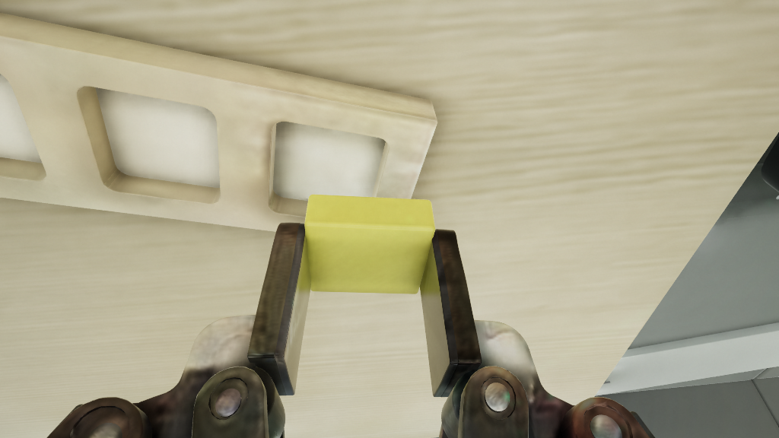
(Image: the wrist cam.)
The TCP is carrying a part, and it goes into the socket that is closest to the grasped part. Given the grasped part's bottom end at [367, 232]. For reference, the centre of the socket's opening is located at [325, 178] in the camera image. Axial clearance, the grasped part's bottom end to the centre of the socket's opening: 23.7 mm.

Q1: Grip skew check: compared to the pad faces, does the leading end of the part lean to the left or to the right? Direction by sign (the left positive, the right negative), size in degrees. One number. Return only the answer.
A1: 0

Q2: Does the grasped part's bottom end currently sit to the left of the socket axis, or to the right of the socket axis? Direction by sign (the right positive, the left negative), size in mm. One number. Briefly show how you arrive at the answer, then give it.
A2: Leading end at [367, 232], socket at [325, 178]
Gap along the axis ≈ 23.7 mm
Pushed straight in, it lands at [366, 183]
Its miss has a component of 41.1 px to the right
Scale that way ≈ 3.08 px/mm
Offset = 41.1 / 3.08 = 13.3 mm
=> +13.3

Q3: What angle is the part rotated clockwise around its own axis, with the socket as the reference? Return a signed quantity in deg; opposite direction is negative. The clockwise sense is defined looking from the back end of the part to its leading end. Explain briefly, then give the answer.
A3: Across its leading end, its midline runs from [311, 230] to [422, 235]
Matched to the socket, that would run from [311, 225] to [421, 240]
So it's rolled about 8° anticlockwise
=> -8

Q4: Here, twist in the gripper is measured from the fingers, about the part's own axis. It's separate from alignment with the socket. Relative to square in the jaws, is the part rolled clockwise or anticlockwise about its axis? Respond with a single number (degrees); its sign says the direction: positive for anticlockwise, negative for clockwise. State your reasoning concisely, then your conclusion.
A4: Across its leading end, its midline runs from [311, 230] to [422, 235]
Square in the fingers, that would run from [311, 231] to [423, 234]
So it's rolled about 1° clockwise
=> -1

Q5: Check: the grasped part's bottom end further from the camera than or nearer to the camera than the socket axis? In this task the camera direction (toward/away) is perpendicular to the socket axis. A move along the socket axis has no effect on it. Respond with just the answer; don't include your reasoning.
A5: further

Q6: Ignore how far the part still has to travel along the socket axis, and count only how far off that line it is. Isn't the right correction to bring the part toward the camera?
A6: Yes

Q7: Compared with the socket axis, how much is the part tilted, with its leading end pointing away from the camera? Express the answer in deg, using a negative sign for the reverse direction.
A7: -5

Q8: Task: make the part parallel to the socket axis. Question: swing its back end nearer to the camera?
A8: yes

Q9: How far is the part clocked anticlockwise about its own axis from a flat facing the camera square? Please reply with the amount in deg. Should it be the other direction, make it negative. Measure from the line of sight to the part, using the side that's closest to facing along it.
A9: -3

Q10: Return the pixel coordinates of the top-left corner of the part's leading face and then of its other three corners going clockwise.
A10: [308, 192], [431, 198], [415, 265], [313, 262]

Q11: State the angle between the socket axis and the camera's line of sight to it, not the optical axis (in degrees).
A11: 36°

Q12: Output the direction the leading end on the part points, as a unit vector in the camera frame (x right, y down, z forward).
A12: [-0.03, -0.73, 0.69]

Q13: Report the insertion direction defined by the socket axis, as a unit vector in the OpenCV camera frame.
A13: [-0.06, -0.66, 0.75]
